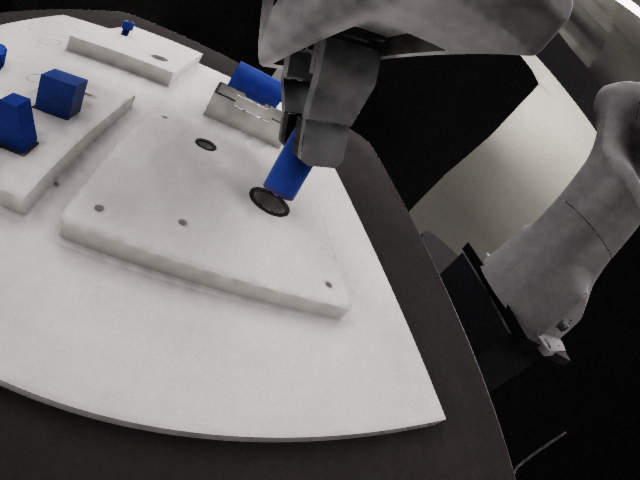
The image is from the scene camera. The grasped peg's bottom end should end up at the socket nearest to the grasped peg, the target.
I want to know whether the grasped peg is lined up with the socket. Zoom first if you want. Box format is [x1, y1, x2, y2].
[220, 140, 320, 240]
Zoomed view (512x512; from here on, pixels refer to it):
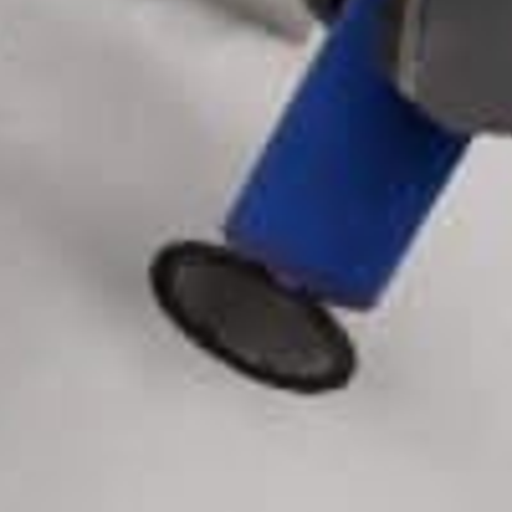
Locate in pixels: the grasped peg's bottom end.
(296, 270)
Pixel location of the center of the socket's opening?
(255, 314)
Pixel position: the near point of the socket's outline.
(231, 352)
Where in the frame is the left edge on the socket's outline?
(178, 266)
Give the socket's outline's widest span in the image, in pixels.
182
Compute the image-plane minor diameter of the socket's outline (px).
85
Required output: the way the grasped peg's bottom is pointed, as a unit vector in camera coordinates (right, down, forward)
[-0.50, 0.83, 0.27]
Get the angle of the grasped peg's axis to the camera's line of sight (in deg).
78
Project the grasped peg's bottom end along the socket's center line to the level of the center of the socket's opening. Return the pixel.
(260, 327)
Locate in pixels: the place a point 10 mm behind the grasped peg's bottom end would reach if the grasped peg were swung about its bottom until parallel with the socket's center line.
(351, 183)
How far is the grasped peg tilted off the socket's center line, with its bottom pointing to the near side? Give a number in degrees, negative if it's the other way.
14
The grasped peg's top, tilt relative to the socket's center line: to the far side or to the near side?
far side
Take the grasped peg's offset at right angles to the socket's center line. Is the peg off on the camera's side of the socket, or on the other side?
the camera's side
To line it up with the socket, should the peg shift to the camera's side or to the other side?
the other side
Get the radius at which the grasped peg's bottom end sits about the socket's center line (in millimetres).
2.0
